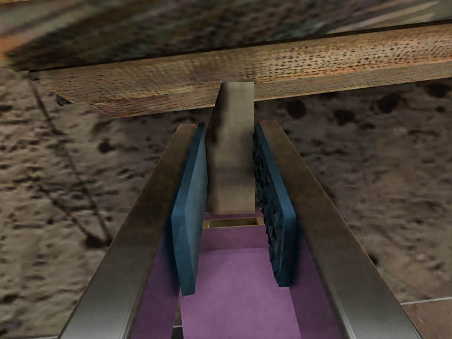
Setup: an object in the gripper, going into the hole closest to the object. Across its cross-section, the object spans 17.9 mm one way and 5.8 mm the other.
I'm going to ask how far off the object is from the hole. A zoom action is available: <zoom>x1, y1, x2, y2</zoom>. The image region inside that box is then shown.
<zoom>170, 50, 390, 270</zoom>
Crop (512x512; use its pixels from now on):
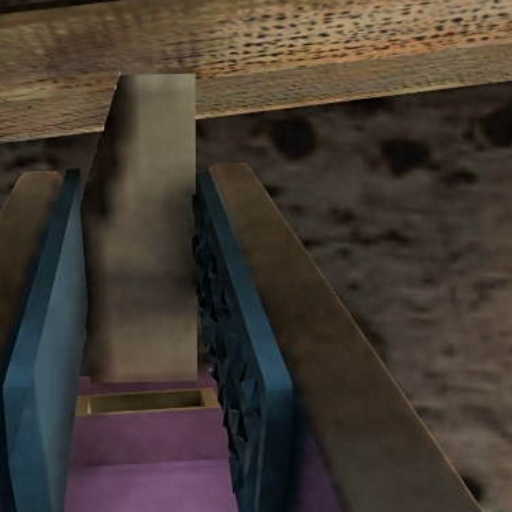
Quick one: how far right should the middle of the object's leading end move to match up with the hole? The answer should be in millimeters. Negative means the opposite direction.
0.0
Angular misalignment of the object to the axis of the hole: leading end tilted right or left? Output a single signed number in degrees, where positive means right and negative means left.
-1
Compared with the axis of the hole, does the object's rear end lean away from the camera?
No
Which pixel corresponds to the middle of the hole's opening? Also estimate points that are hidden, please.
(145, 401)
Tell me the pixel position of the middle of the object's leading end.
(143, 371)
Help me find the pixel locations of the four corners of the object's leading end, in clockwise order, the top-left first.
(92, 363), (194, 360), (197, 380), (90, 383)
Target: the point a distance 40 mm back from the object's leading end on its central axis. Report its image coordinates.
(133, 140)
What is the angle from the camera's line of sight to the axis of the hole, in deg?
68°
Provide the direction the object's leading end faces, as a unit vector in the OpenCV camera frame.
[0.05, 0.89, 0.46]
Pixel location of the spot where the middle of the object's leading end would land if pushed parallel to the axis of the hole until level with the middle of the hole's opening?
(145, 399)
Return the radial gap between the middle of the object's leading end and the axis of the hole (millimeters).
0.7 mm
